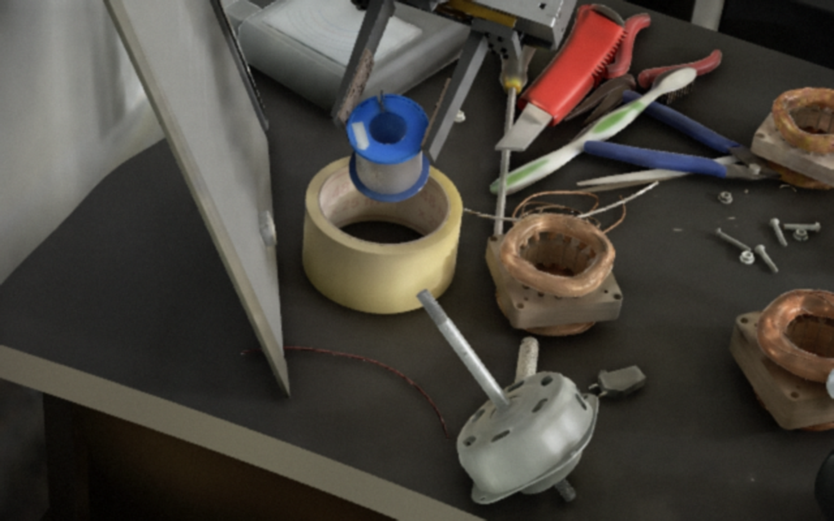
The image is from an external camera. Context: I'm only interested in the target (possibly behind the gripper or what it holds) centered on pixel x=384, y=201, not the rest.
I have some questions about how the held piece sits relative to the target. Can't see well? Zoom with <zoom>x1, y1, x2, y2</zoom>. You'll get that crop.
<zoom>280, 70, 550, 340</zoom>
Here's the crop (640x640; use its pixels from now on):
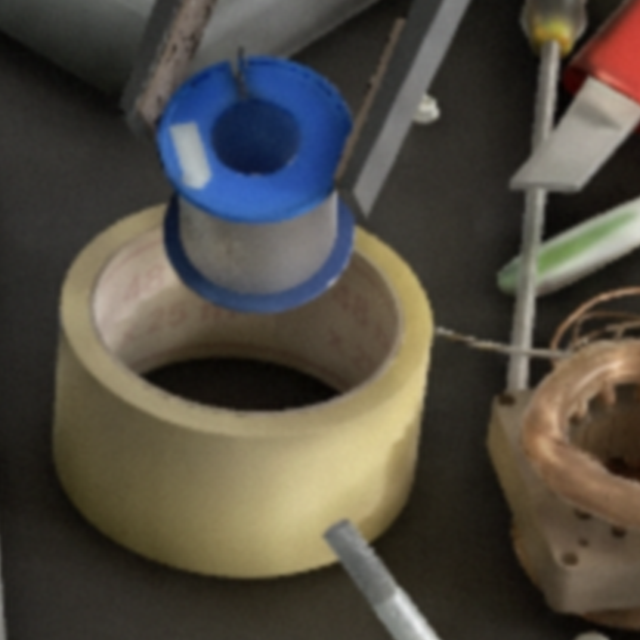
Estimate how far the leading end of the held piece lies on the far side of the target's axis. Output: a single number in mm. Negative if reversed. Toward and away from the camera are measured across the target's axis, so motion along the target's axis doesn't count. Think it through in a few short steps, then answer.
Lower end at (258, 233), target at (247, 312)
Gap along the axis ≈ 22.6 mm
Pushed straight in, it lands at (251, 300)
Its miss has a component of 12.4 px further from the camera
Scale that way ≈ 2.44 px/mm
Offset = 12.4 / 2.44 = 5.1 mm
So: 5.1
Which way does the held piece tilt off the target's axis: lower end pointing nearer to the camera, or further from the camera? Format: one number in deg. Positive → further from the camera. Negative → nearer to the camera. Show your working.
If it were straight, the held piece would be seen about 51° from end-on
It's seen about 33° from end-on
Its top leans 51 - 33 = 18° nearer to the camera, so its lower end points further from the camera
So: 18
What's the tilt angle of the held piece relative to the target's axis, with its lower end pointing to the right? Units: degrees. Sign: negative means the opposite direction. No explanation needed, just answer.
4
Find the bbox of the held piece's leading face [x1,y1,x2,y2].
[163, 153, 353, 313]
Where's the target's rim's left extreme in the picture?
(94, 296)
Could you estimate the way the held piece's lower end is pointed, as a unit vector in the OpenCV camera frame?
[0.00, 0.50, 0.86]
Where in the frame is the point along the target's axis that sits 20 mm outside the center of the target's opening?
(253, 252)
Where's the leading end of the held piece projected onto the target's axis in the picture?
(253, 244)
